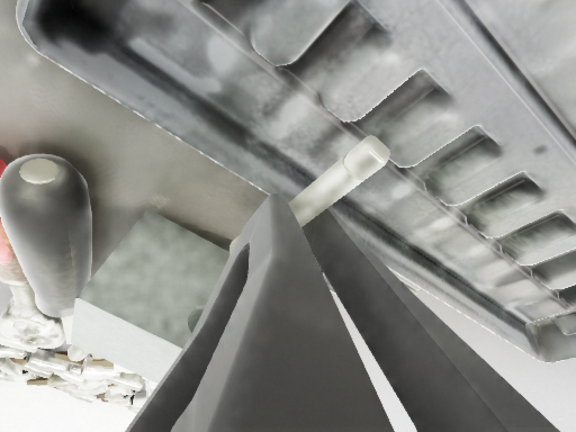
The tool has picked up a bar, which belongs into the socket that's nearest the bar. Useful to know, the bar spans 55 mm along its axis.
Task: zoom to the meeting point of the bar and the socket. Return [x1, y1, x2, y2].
[160, 130, 420, 390]
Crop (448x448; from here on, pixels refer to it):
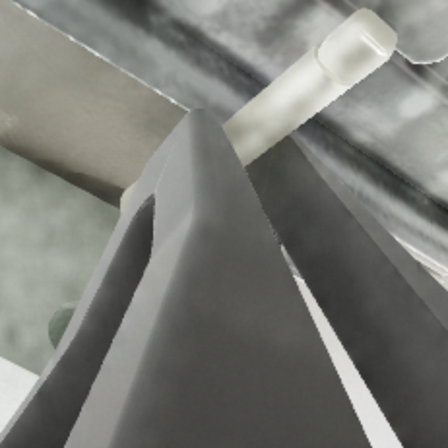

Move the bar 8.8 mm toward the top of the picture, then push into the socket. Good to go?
Not yet. That move goes the wrong way. Tilt the bar's tail end 7.5 degrees to the left and 5.5 degrees toward the top of the picture, pivoting on its leading end. Shift the bar 8.8 mm toward the bottom of the picture. Then push it straight in.
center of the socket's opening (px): [87, 333]
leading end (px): [146, 215]
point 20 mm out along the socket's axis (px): [120, 289]
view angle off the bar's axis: 36.7 degrees
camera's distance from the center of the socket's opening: 13.8 cm
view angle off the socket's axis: 27.1 degrees
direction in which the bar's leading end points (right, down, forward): [-0.54, 0.46, 0.70]
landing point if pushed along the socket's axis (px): [92, 292]
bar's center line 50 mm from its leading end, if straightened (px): [291, 5]
